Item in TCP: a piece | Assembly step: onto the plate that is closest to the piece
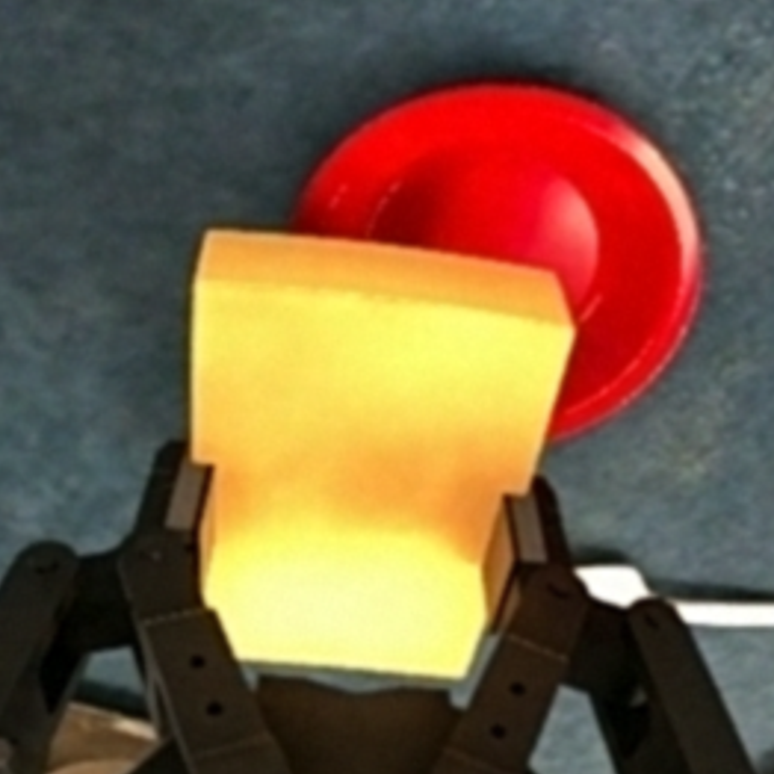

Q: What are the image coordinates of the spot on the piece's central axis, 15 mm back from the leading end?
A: [355, 492]

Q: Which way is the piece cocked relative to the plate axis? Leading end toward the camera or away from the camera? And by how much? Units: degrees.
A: 4 deg away

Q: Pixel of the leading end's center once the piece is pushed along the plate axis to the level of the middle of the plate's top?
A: [358, 391]

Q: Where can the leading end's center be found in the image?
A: [357, 449]

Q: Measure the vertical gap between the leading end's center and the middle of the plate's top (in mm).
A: 21.7

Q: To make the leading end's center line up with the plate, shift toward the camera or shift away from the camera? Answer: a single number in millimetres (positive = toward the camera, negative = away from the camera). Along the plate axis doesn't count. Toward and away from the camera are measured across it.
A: 26.2

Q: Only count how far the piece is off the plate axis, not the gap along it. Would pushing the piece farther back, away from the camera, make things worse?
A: Yes

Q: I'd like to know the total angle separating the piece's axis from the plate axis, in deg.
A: 4
